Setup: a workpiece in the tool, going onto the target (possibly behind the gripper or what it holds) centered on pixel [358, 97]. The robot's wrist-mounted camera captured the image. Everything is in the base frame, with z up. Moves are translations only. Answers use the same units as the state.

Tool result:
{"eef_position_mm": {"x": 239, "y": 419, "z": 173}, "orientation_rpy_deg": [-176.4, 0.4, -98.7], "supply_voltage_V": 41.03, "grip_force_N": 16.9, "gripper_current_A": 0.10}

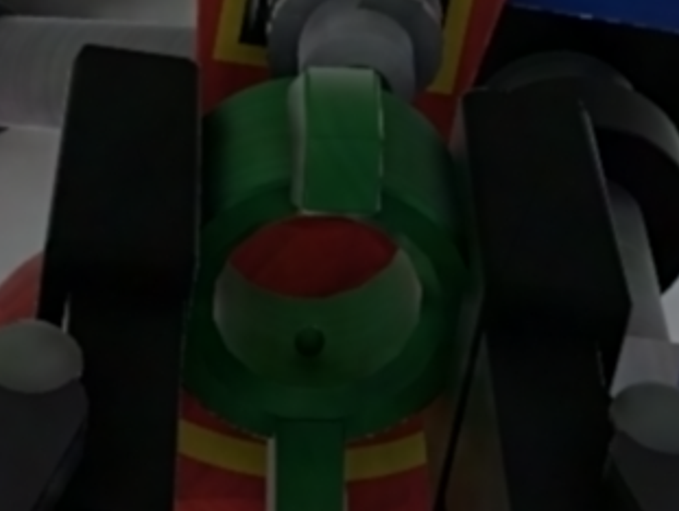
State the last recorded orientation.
[-176.4, 0.4, -98.7]

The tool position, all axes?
{"x": 239, "y": 419, "z": 173}
